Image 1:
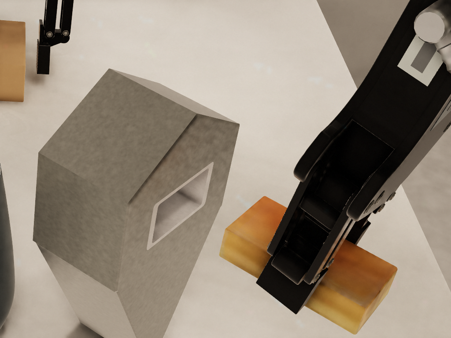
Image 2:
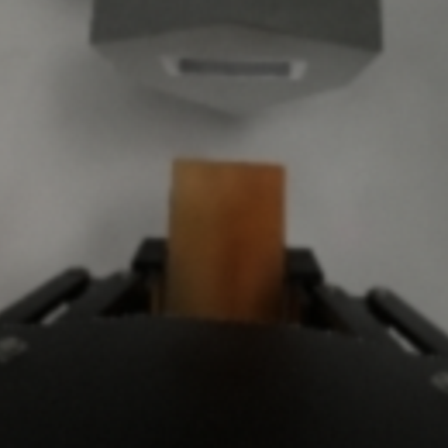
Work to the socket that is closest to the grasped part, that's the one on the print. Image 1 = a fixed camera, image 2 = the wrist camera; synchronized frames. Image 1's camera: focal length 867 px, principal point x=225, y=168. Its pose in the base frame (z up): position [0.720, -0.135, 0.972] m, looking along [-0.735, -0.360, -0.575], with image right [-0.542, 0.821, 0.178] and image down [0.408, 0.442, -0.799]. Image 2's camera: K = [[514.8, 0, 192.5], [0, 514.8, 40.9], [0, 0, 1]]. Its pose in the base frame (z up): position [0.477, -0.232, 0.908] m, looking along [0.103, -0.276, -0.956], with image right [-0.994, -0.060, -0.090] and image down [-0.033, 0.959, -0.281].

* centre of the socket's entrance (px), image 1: x=181, y=204
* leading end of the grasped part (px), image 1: x=241, y=224
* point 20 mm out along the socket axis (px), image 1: x=222, y=228
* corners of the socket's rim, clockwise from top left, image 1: x=158, y=205, x=209, y=167, x=201, y=204, x=151, y=244
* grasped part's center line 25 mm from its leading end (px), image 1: x=296, y=255
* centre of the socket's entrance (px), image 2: x=233, y=68
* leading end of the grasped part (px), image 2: x=228, y=162
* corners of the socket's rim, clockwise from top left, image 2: x=170, y=58, x=296, y=62, x=289, y=77, x=178, y=73
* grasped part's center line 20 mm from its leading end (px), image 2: x=226, y=241
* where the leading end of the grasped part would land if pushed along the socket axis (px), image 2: x=232, y=63
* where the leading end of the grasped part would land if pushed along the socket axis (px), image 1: x=183, y=192
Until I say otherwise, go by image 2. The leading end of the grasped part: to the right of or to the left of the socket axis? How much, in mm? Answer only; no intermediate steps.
0.3 mm left
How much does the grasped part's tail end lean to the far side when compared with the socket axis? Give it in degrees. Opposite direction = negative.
0
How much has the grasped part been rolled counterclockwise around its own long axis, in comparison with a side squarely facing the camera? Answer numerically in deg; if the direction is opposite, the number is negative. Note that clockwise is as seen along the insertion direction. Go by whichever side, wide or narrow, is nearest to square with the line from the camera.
+1
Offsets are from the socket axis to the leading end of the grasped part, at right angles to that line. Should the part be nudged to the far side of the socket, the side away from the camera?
Yes
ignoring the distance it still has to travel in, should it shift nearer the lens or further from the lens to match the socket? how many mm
further from the lens, 6.5 mm
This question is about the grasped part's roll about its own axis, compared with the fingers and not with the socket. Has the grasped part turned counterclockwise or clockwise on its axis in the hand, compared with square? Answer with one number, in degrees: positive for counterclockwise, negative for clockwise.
+1
